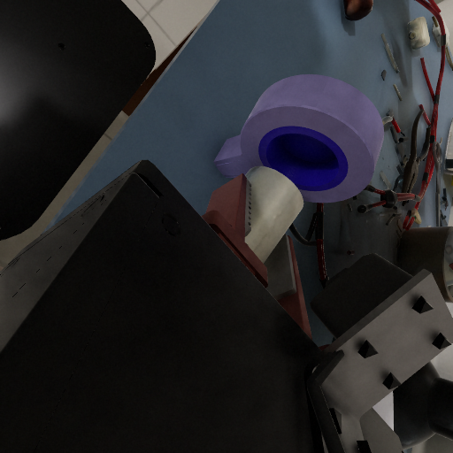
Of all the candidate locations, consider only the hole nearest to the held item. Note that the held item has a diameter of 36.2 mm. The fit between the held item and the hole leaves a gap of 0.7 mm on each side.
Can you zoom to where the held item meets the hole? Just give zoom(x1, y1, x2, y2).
zoom(180, 80, 370, 270)
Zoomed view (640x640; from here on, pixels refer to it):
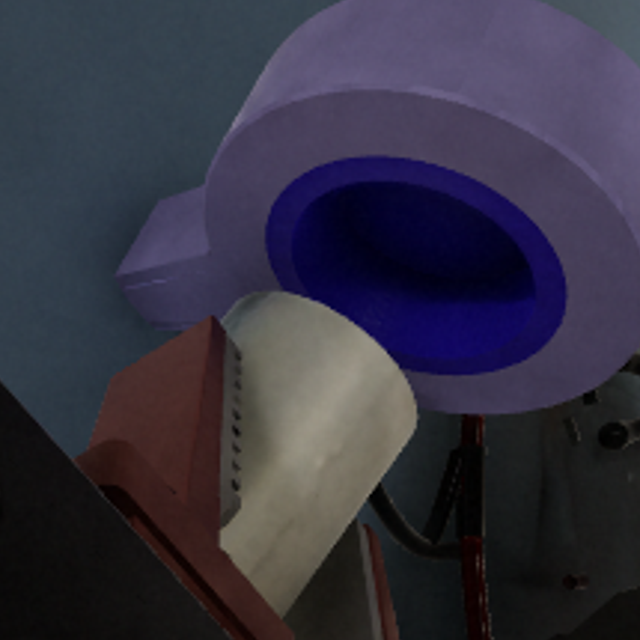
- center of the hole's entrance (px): (407, 277)
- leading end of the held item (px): (320, 371)
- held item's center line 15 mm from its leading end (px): (270, 437)
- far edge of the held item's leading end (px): (302, 419)
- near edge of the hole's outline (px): (448, 194)
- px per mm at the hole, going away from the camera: 4.4
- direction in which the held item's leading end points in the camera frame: [0.59, -0.74, 0.32]
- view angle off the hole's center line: 51 degrees
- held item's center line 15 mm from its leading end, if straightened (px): (286, 444)
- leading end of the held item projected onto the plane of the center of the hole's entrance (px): (340, 329)
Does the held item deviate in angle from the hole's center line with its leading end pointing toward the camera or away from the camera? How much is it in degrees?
toward, 3 degrees
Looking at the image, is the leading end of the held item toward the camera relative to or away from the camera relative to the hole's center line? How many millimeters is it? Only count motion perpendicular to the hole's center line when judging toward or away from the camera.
away, 19.0 mm
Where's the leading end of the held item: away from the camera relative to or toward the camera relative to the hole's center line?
away
